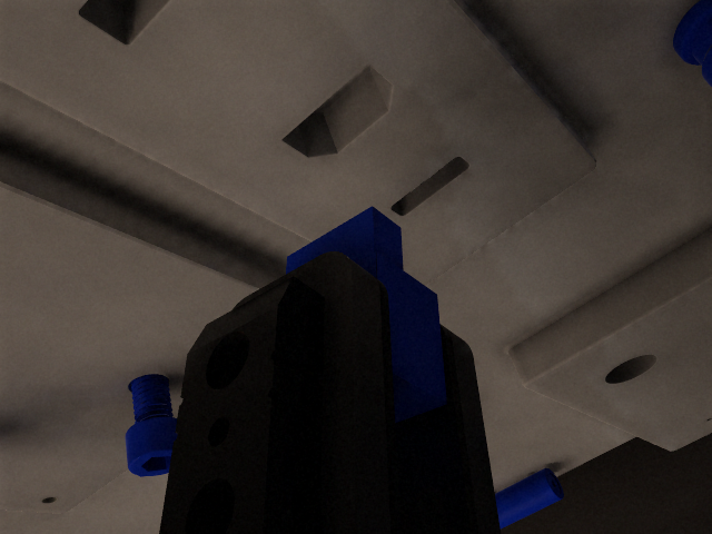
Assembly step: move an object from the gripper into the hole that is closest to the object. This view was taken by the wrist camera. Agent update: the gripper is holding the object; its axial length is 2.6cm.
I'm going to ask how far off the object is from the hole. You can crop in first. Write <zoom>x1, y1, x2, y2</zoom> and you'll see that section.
<zoom>180, 70, 500, 390</zoom>
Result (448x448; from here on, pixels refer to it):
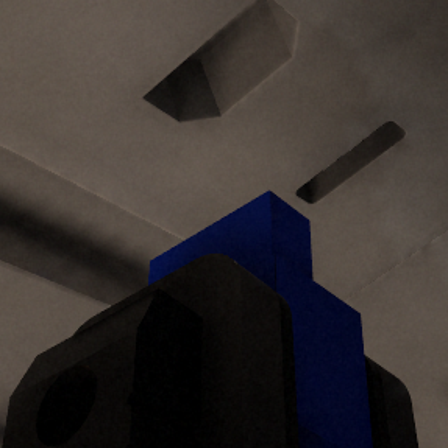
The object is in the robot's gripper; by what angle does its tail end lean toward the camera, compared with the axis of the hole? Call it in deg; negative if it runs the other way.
4.3
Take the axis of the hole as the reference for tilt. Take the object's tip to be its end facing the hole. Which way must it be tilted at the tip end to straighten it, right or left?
left
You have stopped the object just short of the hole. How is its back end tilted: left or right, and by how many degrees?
Left, 14.8°
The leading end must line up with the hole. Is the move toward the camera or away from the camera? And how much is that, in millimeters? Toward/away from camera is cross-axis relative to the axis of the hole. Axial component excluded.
Toward, 0.5 mm
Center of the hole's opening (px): [229, 68]
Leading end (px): [234, 246]
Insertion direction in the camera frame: [-0.27, -0.78, 0.57]
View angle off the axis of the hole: 43.9 deg
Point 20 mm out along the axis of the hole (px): [279, 195]
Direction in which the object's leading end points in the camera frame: [0.00, -0.80, 0.60]
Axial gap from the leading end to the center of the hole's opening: 23.8 mm
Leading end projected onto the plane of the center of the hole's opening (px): [180, 90]
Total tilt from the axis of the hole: 15.4 deg
